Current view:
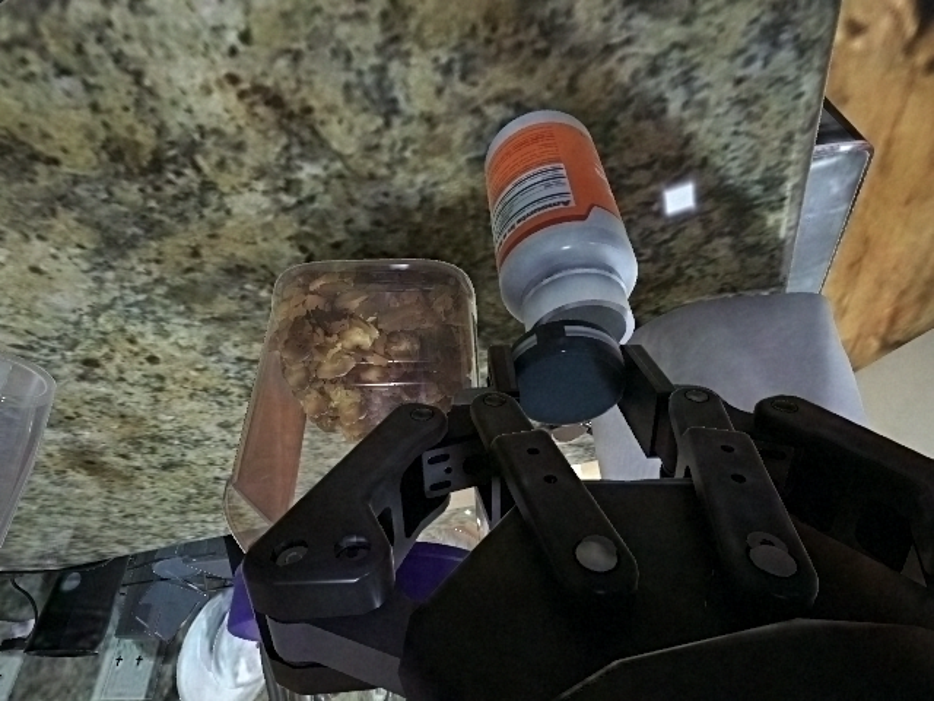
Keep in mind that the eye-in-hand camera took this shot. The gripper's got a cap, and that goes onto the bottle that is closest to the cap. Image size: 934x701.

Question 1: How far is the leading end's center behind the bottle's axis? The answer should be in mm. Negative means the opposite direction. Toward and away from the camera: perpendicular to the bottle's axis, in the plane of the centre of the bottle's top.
4.3
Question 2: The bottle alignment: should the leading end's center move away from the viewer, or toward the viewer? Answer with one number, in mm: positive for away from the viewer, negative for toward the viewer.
-4.3
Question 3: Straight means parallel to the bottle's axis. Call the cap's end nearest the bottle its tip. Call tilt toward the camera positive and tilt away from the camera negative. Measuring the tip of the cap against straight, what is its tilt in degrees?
-10°
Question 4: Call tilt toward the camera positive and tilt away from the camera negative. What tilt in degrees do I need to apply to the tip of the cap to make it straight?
+10°
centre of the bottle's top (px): (580, 335)
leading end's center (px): (562, 360)
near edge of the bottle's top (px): (574, 301)
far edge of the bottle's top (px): (585, 363)
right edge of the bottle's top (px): (635, 323)
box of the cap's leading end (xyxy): [505, 318, 619, 397]
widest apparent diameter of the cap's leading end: 114 px
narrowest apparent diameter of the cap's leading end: 77 px
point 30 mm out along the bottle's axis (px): (599, 412)
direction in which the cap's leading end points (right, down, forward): [0.00, -0.70, 0.71]
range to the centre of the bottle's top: 17.5 cm
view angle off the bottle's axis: 54 degrees
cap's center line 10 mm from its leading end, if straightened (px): (567, 385)
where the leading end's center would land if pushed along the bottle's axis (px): (559, 347)
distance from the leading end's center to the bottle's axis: 9.0 mm
